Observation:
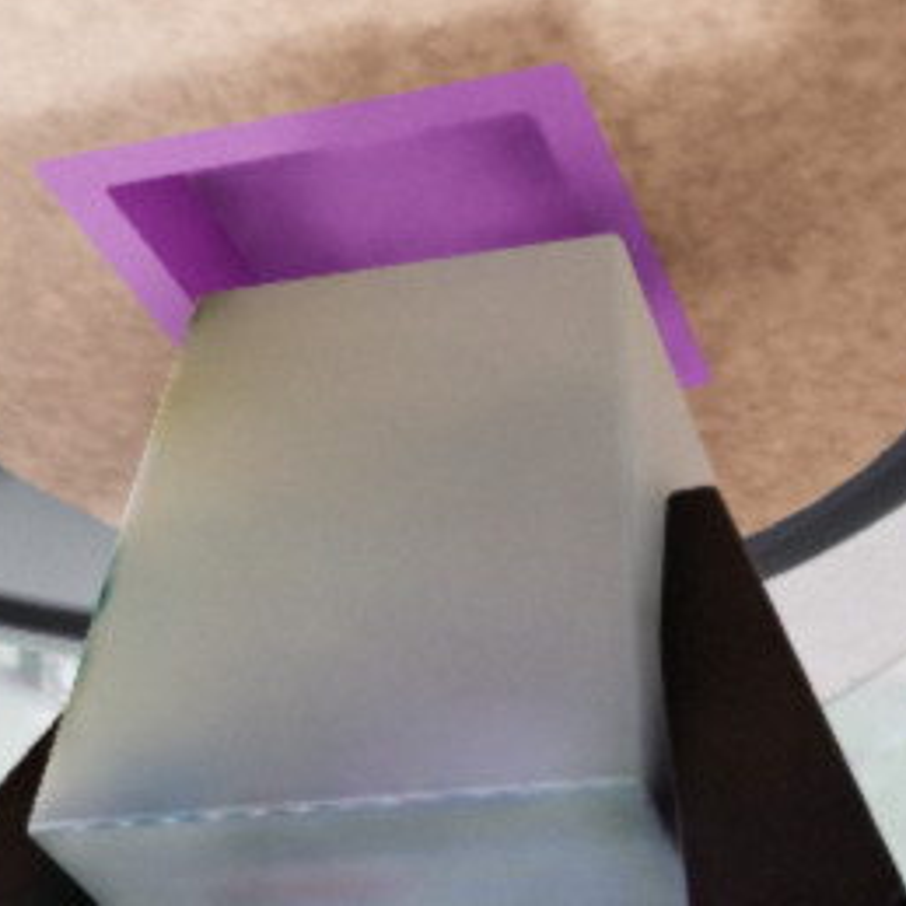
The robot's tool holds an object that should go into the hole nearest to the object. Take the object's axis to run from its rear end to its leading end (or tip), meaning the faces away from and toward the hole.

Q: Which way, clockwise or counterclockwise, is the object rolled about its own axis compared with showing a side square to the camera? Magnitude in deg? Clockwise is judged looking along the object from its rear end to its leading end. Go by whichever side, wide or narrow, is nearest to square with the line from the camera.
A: counterclockwise, 21 degrees
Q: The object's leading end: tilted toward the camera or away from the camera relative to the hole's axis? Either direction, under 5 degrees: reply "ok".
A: ok
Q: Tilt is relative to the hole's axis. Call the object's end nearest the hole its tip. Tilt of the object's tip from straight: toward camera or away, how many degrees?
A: Away, 4°
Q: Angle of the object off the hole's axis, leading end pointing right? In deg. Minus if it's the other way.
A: 1
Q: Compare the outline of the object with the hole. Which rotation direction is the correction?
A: Counterclockwise
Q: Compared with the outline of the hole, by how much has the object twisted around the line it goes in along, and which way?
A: Clockwise, 2°.
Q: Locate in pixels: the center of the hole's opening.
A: (389, 279)
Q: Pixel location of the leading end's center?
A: (465, 388)
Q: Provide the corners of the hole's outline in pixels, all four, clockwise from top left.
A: (104, 188), (536, 93), (652, 364), (272, 429)
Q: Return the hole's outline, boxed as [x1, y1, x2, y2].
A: [104, 93, 652, 429]
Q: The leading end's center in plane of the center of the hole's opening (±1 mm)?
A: no
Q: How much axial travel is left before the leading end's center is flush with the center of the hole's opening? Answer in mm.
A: 11.6 mm
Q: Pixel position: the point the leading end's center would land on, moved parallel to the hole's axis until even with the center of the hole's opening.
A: (474, 285)
